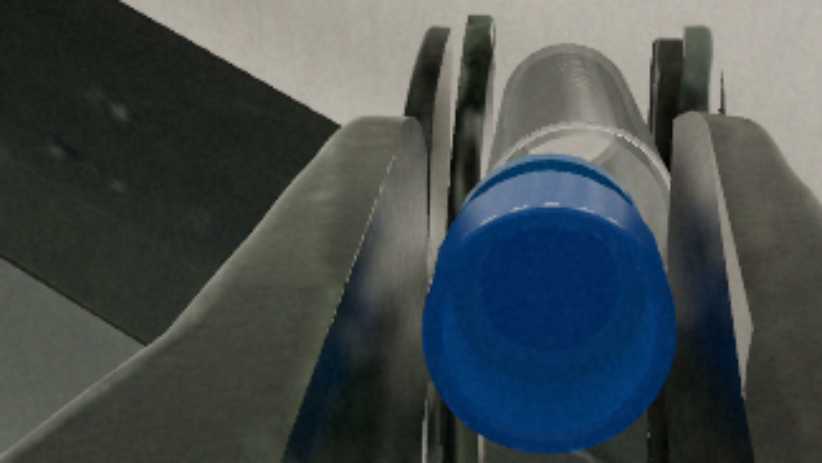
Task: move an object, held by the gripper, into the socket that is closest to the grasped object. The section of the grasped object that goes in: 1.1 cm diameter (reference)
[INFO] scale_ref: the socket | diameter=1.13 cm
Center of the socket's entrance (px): (579, 223)
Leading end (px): (548, 240)
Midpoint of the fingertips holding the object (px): (556, 89)
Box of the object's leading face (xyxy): [452, 146, 644, 333]
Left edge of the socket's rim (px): (481, 224)
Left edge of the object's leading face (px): (452, 241)
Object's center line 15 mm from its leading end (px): (549, 321)
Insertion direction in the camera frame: [-0.05, 0.00, 1.00]
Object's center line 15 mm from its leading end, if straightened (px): (549, 283)
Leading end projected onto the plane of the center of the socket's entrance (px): (548, 229)
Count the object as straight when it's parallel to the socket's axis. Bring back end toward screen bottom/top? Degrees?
Toward screen top, 7.5°
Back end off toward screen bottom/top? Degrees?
Toward screen bottom, 7.5°
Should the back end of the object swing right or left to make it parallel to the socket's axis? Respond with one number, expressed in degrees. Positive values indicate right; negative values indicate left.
0.1
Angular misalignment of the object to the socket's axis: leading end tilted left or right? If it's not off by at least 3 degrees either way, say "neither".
neither
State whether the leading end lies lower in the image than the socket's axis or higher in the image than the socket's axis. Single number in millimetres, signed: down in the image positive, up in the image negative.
0
